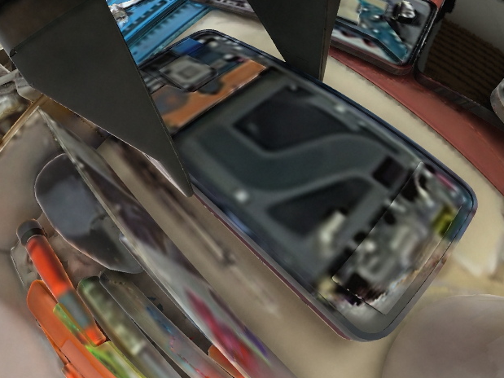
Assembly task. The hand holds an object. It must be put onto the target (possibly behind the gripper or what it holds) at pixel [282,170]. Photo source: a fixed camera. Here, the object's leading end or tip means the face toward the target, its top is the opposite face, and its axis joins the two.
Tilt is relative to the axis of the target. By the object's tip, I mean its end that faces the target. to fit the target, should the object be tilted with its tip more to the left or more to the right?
right
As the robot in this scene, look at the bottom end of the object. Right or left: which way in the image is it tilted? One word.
left
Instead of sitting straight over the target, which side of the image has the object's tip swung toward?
Left
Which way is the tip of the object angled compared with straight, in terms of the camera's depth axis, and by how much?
Toward the camera, 11°
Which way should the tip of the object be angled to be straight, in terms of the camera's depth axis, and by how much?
Away from the camera, 11°
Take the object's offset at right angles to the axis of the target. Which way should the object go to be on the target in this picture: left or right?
right
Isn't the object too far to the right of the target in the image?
No
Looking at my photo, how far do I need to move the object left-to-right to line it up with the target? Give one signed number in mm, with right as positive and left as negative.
+3 mm
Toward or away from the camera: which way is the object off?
Away from the camera
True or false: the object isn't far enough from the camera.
False
